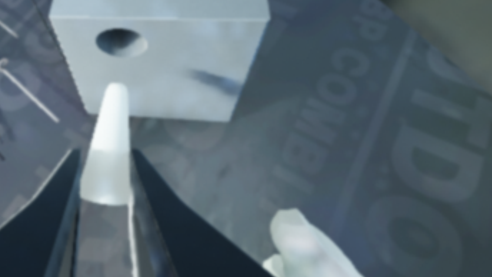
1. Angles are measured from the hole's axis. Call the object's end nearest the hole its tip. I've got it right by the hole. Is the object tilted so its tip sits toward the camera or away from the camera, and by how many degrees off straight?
Tip toward the camera, 22°

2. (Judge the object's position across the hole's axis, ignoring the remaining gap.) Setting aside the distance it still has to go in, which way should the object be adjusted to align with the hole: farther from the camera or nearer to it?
Nearer

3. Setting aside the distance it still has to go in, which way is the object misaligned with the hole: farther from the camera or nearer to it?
Farther

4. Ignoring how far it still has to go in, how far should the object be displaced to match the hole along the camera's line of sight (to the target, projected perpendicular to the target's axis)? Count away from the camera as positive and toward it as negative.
-2.5 mm
